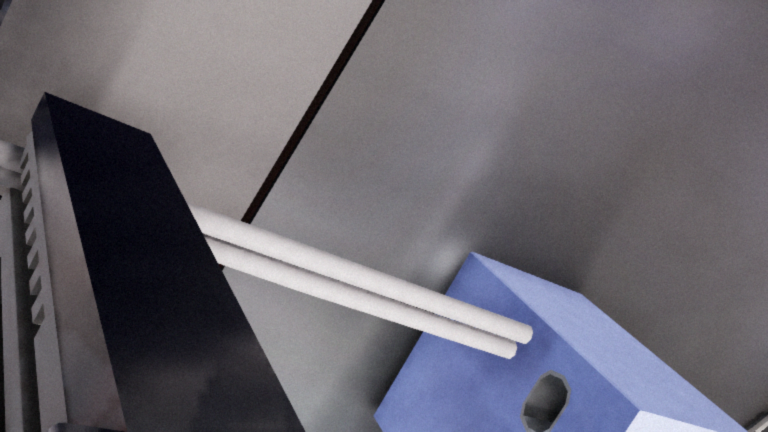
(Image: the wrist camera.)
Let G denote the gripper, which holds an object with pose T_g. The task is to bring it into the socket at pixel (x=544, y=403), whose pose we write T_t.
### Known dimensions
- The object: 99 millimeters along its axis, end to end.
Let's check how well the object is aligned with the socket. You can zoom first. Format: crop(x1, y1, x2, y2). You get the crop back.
crop(300, 112, 620, 432)
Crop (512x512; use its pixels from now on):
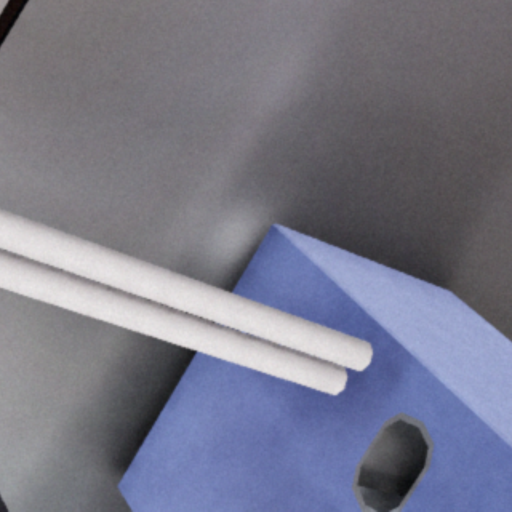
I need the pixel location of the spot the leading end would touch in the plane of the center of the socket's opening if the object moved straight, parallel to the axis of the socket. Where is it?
(400, 384)
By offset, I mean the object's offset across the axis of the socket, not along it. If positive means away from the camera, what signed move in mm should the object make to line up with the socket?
-2 mm
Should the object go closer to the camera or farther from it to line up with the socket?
Closer
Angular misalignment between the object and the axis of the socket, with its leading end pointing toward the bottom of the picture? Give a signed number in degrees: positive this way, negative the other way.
+1
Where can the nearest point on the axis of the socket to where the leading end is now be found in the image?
(343, 454)
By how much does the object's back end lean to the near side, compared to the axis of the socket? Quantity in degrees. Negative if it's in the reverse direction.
-3
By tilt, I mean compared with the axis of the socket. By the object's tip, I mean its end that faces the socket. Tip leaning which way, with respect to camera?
Toward the camera.
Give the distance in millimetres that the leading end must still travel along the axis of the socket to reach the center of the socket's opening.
7 mm
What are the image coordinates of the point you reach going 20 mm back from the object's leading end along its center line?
(194, 314)
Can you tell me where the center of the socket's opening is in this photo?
(391, 466)
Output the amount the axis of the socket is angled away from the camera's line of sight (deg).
42°
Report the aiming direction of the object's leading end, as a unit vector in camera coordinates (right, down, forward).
[0.80, 0.33, 0.49]
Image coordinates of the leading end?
(352, 369)
